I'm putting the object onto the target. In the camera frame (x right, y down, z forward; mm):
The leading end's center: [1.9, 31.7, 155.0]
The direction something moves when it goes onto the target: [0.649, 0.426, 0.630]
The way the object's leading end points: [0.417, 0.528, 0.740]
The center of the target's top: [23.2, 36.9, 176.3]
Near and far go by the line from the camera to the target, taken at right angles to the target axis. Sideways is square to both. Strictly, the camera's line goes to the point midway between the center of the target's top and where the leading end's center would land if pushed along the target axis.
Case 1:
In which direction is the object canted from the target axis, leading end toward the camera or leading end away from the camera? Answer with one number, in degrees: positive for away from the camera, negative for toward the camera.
12
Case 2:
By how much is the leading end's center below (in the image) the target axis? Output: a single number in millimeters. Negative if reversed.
7.8
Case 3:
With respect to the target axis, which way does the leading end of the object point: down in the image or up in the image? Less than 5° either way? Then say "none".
Down
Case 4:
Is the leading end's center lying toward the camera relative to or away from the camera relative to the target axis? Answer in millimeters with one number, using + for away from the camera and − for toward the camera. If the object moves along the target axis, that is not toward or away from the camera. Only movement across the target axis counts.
-2.0
